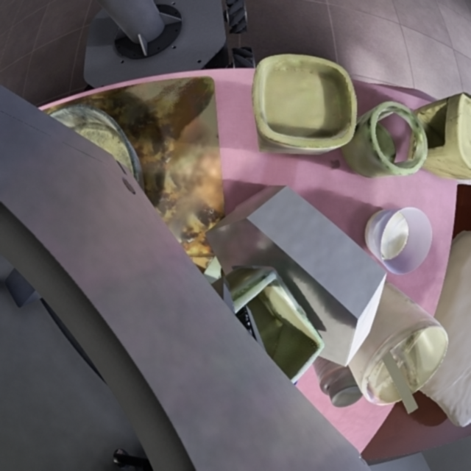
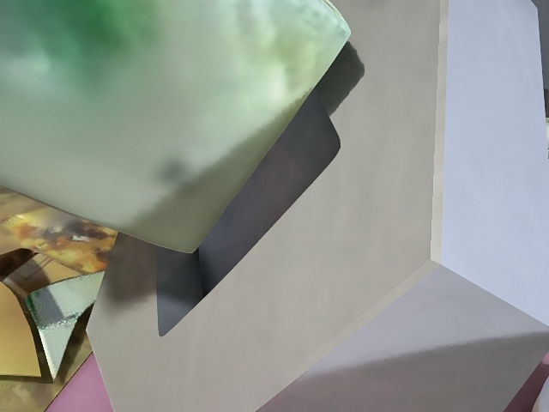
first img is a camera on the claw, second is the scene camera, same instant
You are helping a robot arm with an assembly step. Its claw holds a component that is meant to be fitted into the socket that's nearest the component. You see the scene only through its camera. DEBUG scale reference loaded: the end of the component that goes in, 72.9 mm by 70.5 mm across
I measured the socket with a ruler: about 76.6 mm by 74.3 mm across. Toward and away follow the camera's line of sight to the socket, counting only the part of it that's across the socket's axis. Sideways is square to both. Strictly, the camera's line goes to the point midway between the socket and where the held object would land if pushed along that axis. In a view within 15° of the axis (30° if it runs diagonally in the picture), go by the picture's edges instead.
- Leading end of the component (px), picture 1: [278, 303]
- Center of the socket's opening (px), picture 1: [273, 301]
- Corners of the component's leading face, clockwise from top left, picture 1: [236, 265], [275, 267], [328, 346], [279, 325]
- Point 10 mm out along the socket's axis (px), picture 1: [265, 309]
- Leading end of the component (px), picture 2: [246, 95]
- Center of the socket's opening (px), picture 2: [223, 167]
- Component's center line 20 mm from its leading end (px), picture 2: [183, 58]
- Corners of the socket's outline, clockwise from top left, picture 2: [280, 16], [346, 153], [155, 347], [156, 175]
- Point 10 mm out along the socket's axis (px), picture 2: [194, 152]
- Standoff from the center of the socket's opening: 6 mm
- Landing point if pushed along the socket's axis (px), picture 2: [262, 105]
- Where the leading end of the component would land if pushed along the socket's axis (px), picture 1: [283, 298]
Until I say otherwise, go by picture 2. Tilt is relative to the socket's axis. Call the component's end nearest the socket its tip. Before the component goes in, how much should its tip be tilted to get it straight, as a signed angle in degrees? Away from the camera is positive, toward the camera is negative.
+3.0°
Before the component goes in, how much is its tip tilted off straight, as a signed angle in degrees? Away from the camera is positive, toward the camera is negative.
-3.0°
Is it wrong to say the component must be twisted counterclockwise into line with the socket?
Yes
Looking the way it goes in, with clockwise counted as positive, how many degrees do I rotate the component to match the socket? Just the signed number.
+3.0
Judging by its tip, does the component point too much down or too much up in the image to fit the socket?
up
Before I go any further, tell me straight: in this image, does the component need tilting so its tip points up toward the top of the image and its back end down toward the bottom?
No
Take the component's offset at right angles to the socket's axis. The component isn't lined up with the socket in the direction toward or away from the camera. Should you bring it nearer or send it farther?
Farther
